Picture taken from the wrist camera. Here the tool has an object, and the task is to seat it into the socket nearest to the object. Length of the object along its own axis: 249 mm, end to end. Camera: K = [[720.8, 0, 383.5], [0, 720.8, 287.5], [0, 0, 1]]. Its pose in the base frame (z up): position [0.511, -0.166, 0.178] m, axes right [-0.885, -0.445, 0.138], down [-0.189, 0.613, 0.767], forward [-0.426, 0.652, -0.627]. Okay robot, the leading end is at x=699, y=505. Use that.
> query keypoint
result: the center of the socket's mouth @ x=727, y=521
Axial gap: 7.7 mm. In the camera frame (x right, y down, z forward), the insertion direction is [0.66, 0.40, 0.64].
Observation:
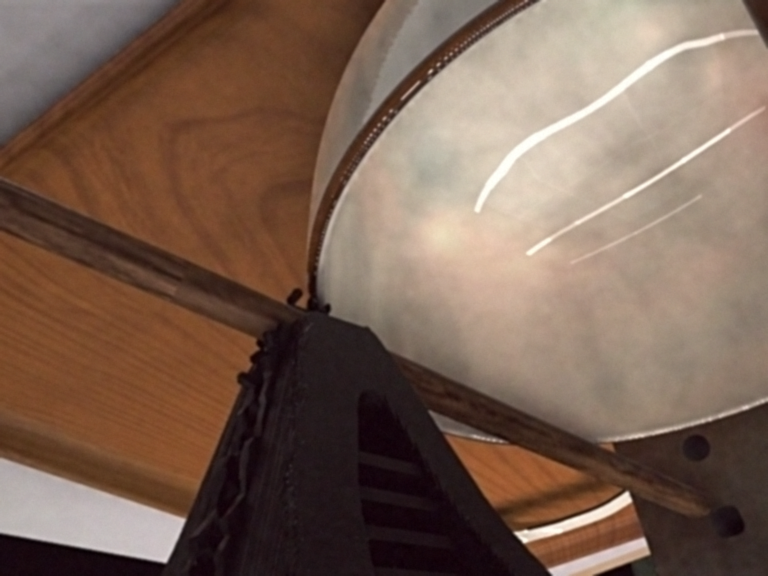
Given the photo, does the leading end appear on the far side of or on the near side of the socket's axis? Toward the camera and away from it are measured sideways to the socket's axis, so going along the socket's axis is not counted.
Far side
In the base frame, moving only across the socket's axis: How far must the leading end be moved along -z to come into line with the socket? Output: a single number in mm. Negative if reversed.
-3.8
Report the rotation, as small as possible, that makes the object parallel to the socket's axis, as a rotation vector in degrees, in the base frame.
[0, 0, -4]
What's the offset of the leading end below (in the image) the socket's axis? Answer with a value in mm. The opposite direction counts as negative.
0.0
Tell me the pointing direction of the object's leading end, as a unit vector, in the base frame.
[-0.95, 0.31, 0.00]
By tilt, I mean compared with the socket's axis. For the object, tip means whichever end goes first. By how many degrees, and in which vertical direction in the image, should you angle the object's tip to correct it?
3° down
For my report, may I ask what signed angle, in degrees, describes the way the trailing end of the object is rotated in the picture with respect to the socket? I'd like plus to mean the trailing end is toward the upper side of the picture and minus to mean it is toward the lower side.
-3°
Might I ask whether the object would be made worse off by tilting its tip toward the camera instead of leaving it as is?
Yes
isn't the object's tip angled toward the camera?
yes
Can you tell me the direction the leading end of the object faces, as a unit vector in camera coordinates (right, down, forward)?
[0.70, 0.37, 0.61]
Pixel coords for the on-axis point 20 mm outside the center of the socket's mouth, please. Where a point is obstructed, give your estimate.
x=698, y=505
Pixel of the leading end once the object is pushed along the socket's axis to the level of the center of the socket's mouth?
x=710, y=511
